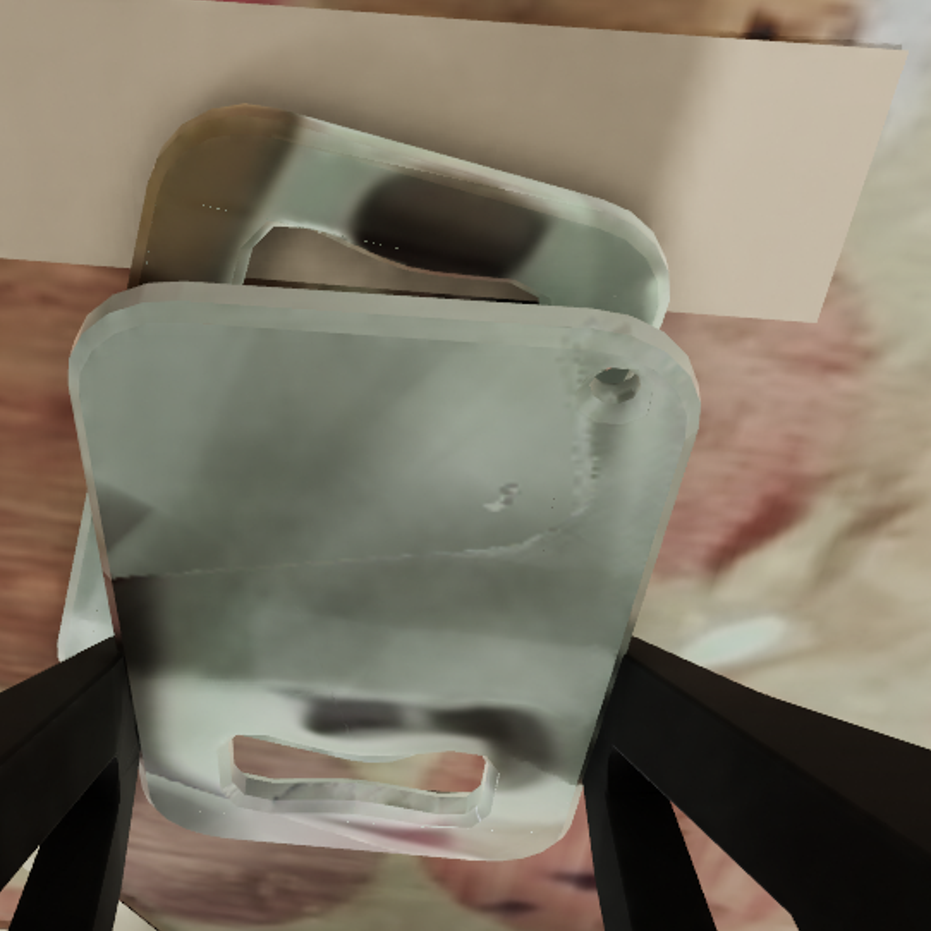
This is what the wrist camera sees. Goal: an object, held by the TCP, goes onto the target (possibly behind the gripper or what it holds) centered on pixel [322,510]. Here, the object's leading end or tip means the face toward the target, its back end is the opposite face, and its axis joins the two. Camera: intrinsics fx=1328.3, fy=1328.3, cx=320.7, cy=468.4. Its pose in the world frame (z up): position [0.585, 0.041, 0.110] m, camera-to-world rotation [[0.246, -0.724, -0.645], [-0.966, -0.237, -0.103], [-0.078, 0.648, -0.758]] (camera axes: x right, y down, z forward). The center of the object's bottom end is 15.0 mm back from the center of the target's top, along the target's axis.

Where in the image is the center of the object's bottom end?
x=366, y=616
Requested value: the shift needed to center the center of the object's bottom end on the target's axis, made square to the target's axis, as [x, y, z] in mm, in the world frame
[-1.3, 5.4, 0.0]
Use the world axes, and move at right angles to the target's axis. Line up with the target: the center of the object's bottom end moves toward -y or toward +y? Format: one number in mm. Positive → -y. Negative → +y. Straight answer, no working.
-5.4
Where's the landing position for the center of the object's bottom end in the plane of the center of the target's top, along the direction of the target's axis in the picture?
x=374, y=513
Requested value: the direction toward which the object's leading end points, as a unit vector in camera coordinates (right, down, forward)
[0.09, -0.74, 0.67]
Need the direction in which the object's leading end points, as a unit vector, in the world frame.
[0.13, 0.02, -0.99]
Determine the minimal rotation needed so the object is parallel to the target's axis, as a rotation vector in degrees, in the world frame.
[-1, 7, 0]
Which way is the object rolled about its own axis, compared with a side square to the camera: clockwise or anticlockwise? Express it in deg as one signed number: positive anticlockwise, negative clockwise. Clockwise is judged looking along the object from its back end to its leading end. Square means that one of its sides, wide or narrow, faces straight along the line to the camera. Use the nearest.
1
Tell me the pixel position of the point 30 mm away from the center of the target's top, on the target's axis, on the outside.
x=296, y=736
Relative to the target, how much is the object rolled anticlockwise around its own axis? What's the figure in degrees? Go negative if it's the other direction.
13
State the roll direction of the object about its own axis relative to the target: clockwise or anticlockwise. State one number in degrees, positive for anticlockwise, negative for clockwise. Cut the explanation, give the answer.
13
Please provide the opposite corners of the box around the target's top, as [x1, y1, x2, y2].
[47, 90, 711, 784]
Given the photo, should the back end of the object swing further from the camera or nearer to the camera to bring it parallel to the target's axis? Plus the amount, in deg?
8° nearer
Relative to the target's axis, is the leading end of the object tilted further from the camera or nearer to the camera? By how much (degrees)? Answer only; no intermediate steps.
8° nearer
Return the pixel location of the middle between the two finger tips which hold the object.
x=360, y=683
